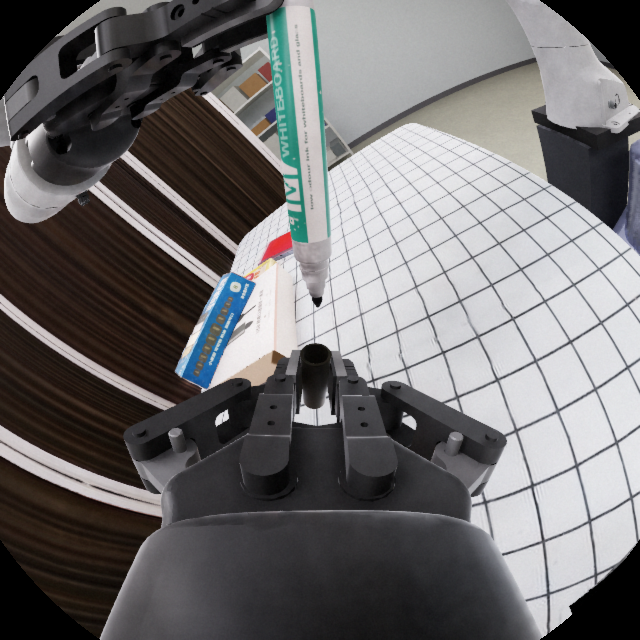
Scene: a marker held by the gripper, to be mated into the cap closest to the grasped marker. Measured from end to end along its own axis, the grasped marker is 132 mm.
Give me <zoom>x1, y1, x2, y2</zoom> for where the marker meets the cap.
<zoom>230, 230, 400, 400</zoom>
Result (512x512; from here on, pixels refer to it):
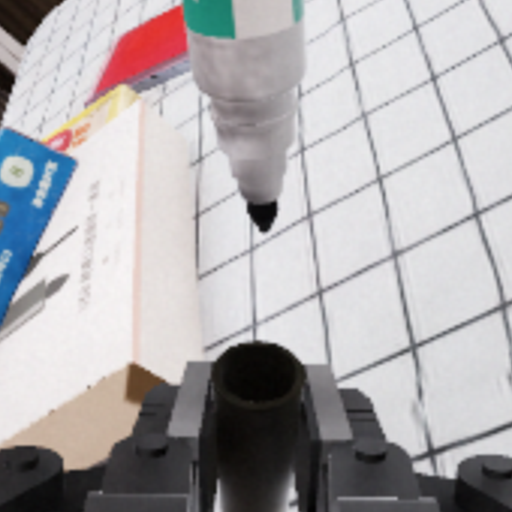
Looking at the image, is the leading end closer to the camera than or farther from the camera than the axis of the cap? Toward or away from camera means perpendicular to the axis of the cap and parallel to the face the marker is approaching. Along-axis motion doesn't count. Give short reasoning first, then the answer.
Leading end at (265, 231), cap at (258, 372)
Gap along the axis ≈ 22.8 mm
Pushed straight in, it lands at (261, 335)
Its miss has a component of 37.6 px farther from the camera
Scale that way ≈ 4.18 px/mm
Offset = 37.6 / 4.18 = 9.0 mm
=> farther
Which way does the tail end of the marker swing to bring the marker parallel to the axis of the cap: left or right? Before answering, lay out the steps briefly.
Leading end at (265, 231)
30 mm back along its center line: (248, 60)
If it were straight, that would be at (271, 57)
The difference has a component of 22.9 px left
At about 7.36 px/mm, that's 22.9 / 7.36 = 3.1 mm
Its tail end leans asin(3.1 / 30) = 6° that way, so its leading end points right
=> right
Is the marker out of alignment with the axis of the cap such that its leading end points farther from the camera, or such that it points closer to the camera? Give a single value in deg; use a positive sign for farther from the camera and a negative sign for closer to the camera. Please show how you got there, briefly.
If it were straight, the marker would be seen about 53° from end-on
It's seen about 51° from end-on
Its tail end leans 53 - 51 = 2° closer to the camera, so its leading end points farther from the camera
=> +2
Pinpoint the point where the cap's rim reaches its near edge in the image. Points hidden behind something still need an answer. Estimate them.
(257, 402)
